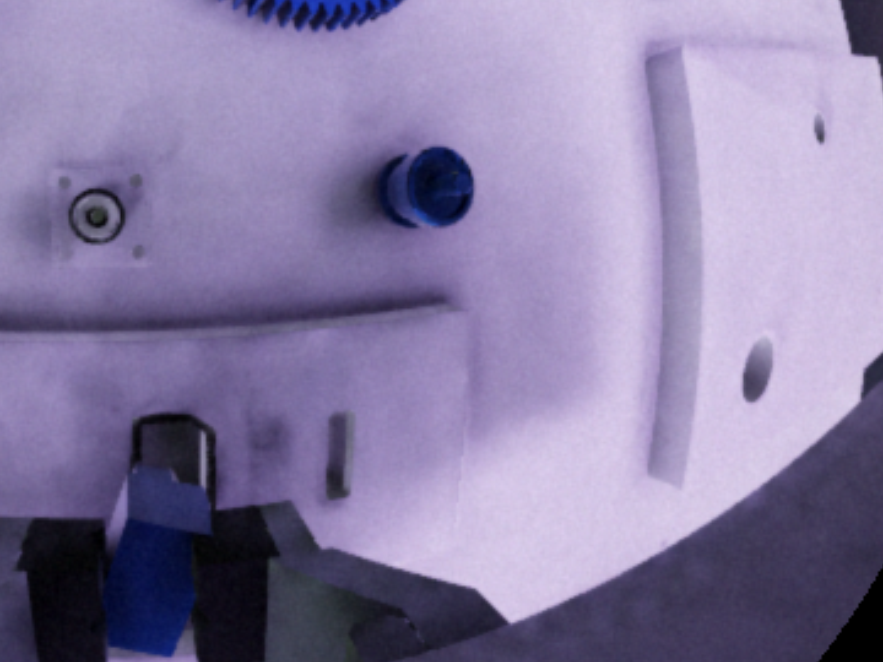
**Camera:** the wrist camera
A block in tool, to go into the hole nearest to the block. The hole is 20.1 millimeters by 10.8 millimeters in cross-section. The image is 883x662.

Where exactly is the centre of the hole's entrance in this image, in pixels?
(174, 476)
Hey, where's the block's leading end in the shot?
(145, 507)
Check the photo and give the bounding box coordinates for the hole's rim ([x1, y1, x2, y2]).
[140, 422, 206, 527]
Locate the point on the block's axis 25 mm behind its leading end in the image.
(149, 587)
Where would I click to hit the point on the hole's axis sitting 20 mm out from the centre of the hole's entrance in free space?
(185, 531)
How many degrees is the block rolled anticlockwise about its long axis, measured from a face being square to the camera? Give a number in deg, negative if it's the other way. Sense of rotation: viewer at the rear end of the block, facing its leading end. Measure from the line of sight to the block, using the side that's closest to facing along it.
-18
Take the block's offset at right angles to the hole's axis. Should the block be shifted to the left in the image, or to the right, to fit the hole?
It should be shifted to the right.
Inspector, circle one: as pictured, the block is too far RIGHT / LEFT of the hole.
Left
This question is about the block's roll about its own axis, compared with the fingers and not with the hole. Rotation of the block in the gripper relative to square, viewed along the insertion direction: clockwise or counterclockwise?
Clockwise
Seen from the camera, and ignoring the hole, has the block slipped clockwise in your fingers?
Yes
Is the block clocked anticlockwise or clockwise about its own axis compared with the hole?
Clockwise
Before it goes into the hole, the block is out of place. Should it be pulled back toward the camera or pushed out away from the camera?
Pulled back
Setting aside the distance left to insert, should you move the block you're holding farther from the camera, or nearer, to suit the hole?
Nearer
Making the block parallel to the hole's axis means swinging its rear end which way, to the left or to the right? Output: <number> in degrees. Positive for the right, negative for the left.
0
